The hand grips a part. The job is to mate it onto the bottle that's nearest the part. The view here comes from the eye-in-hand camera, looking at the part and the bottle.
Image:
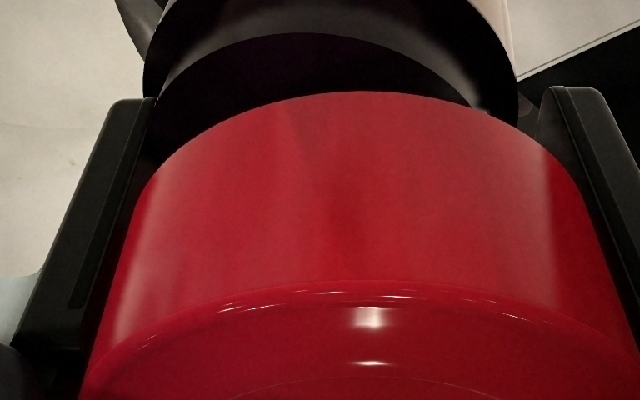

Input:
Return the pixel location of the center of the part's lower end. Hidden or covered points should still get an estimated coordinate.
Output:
(356, 269)
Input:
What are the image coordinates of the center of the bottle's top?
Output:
(317, 185)
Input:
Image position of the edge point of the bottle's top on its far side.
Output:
(308, 289)
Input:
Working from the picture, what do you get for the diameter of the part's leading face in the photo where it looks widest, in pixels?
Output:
457 px
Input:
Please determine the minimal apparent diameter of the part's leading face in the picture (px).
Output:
292 px
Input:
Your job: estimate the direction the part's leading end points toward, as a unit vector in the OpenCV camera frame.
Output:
[0.02, -0.72, 0.70]
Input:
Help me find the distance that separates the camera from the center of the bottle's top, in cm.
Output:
8.0 cm
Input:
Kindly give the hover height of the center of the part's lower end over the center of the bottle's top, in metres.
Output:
0.010 m
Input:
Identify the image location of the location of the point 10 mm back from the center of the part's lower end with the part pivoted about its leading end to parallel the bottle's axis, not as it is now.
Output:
(349, 347)
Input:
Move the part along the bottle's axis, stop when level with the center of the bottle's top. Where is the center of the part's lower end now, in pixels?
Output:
(362, 202)
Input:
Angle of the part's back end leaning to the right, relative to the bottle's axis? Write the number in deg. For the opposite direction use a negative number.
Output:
5
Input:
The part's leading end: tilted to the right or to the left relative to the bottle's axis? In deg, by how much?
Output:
Left, 5°
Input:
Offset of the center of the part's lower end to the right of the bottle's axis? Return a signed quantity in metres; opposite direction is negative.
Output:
0.006
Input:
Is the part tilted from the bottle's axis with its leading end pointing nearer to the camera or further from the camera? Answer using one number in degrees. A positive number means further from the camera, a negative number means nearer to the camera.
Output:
0
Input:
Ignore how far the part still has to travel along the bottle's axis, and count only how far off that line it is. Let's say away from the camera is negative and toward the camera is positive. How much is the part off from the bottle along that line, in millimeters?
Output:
-2 mm
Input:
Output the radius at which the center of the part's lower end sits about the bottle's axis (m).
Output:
0.006 m
